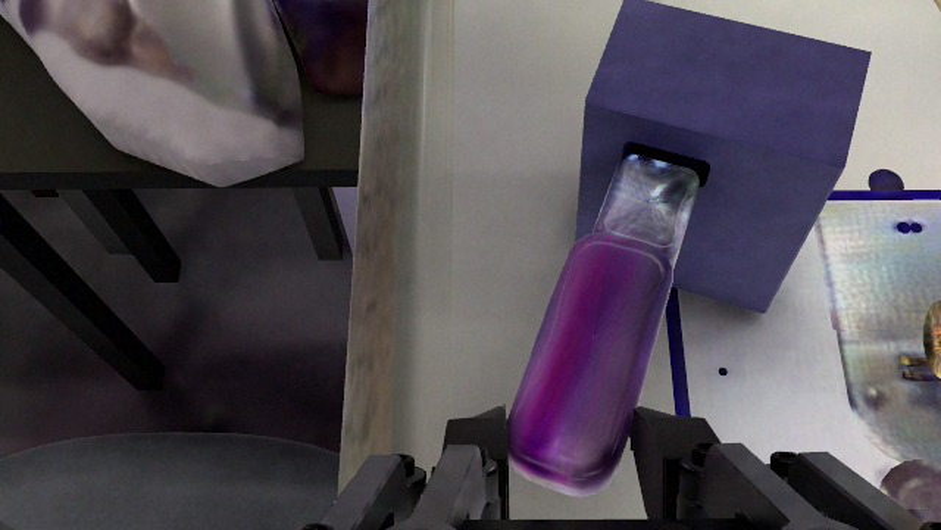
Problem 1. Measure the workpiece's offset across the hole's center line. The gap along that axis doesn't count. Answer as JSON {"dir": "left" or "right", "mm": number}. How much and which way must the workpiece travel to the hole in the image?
{"dir": "right", "mm": 1}
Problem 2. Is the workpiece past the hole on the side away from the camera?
Yes
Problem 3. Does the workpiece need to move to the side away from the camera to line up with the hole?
No
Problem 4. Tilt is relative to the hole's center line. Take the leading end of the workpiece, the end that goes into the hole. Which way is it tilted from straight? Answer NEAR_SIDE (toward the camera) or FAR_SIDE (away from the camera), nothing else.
FAR_SIDE
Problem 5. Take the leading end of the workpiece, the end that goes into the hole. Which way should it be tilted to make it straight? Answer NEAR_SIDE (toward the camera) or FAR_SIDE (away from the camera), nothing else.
NEAR_SIDE
